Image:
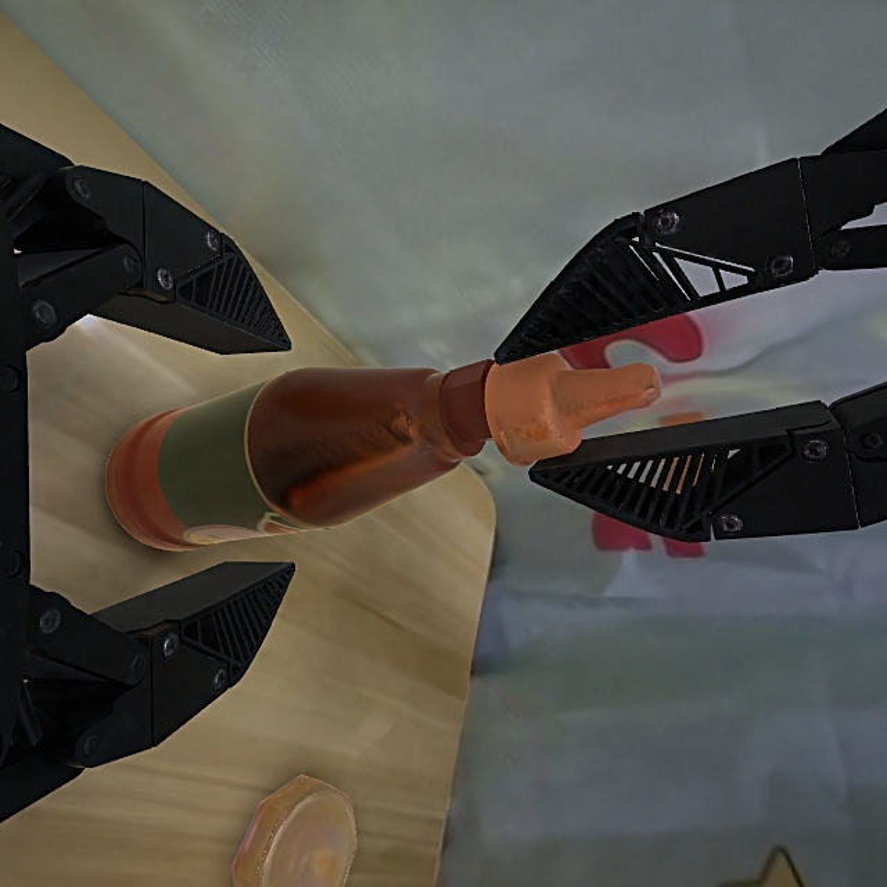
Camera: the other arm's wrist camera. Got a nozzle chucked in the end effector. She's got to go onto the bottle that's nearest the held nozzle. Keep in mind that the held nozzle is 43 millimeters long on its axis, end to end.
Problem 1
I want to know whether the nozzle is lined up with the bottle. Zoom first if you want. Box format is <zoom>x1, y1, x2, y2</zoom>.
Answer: <zoom>370, 260, 700, 590</zoom>
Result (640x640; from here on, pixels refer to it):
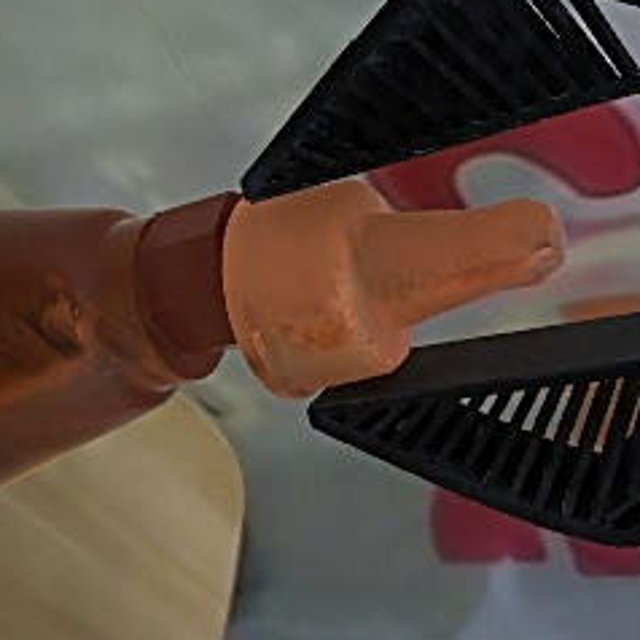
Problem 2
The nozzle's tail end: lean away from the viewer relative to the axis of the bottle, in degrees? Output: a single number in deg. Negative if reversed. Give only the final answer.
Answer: 1
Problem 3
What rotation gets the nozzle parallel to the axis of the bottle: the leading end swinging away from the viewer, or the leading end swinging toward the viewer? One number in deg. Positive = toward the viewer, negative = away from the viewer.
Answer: -1
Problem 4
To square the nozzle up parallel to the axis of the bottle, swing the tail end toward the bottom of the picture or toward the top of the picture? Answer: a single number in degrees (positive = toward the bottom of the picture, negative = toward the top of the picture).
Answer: -1
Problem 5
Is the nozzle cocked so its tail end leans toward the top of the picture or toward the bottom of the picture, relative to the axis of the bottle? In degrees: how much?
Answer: down, 1 degree
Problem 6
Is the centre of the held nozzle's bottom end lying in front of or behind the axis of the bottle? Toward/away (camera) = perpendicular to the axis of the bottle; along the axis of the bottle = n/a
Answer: in front
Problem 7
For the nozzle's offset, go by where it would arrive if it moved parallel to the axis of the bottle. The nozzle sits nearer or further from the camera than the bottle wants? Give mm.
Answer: Nearer, 2 mm.
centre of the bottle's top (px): x=256, y=266
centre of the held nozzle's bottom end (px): x=273, y=297
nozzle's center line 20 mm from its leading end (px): x=398, y=271
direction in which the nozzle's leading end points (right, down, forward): [-0.82, 0.16, 0.55]
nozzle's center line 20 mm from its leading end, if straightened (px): x=396, y=269
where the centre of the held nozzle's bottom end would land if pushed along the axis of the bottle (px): x=258, y=300
